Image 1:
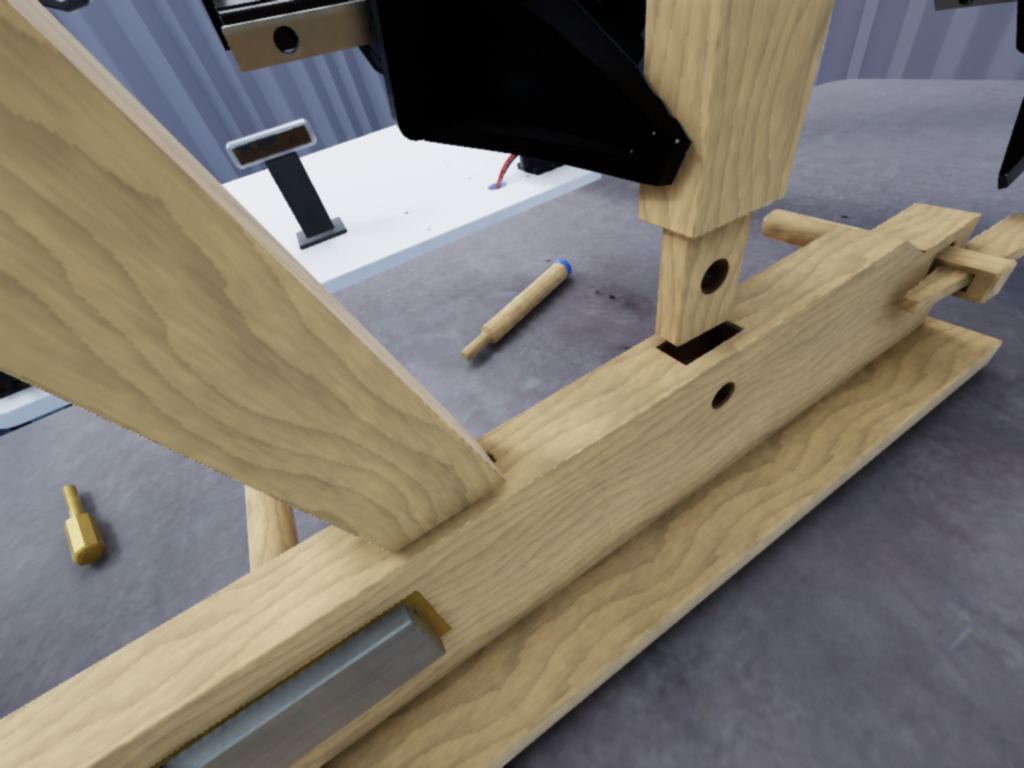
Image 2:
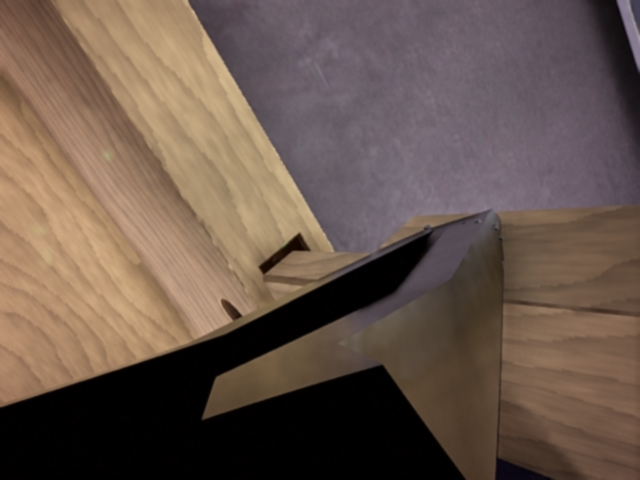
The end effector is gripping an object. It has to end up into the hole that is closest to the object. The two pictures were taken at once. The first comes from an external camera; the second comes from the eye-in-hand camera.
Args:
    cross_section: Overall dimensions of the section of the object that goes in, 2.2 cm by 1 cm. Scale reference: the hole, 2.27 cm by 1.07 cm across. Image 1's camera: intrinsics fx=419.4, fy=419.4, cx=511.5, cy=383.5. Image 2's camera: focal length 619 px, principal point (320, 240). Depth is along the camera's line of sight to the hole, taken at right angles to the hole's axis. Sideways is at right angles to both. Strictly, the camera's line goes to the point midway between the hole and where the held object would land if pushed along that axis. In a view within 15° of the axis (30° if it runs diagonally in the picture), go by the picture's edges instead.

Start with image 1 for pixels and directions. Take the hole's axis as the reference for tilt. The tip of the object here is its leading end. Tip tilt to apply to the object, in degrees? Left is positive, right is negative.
-2°

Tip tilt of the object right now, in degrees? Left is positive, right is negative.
+2°

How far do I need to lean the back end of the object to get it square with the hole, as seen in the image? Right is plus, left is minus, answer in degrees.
-2°

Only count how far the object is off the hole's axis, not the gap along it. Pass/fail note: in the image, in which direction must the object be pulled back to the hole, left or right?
Right

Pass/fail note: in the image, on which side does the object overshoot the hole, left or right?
Left

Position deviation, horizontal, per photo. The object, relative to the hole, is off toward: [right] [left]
Left

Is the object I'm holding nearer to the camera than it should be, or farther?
It's farther than it should be.
